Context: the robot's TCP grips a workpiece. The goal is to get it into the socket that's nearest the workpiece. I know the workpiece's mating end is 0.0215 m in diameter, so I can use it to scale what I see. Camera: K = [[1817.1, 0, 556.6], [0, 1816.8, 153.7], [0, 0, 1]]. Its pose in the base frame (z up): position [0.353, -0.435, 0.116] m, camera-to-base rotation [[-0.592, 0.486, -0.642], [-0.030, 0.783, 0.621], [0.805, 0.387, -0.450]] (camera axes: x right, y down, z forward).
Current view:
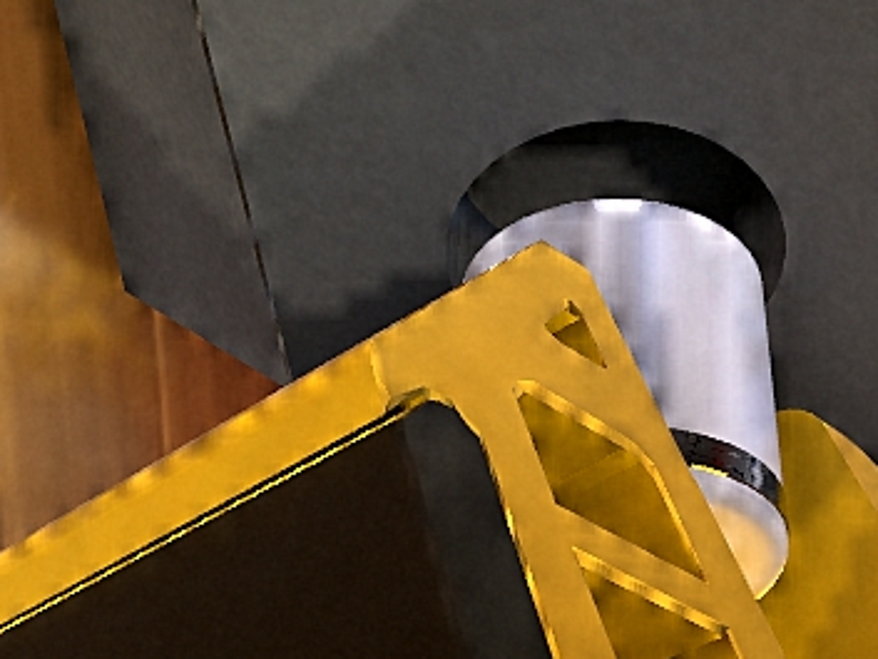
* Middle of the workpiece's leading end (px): (611, 287)
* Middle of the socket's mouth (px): (615, 255)
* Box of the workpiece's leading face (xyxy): [462, 193, 760, 370]
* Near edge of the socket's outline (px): (609, 120)
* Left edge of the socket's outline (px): (446, 263)
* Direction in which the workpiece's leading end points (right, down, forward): [-0.01, -0.76, 0.65]
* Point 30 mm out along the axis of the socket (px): (631, 576)
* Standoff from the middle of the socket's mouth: 5.4 mm
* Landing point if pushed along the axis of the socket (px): (609, 238)
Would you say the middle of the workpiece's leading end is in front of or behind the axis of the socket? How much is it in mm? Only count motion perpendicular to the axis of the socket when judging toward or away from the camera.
In front, 1.7 mm
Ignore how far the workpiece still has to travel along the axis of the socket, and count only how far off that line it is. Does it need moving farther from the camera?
Yes.
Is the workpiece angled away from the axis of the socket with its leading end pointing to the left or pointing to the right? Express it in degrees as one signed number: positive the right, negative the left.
0
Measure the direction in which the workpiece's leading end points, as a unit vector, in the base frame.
[-0.78, -0.20, -0.59]
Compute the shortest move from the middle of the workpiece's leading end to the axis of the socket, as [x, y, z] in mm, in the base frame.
[-0.3, 1.7, 0.5]
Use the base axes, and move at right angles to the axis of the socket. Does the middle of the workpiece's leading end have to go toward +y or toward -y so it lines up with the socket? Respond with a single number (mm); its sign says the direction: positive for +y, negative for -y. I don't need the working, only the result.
+1.7
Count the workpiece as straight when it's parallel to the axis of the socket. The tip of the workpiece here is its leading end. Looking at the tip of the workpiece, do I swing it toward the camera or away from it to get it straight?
Away
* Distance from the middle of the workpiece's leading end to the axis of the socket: 1.8 mm
